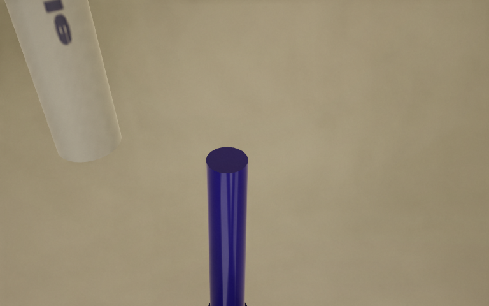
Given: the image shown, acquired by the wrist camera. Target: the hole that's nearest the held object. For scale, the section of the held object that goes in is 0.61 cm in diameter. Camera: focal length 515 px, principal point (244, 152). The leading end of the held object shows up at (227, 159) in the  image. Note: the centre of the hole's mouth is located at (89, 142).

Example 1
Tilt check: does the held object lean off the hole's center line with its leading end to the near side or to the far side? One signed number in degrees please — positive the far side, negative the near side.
-1
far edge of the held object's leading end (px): (222, 147)
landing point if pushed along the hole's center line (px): (223, 119)
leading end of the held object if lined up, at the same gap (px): (101, 182)
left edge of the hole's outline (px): (62, 147)
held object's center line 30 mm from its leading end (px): (227, 290)
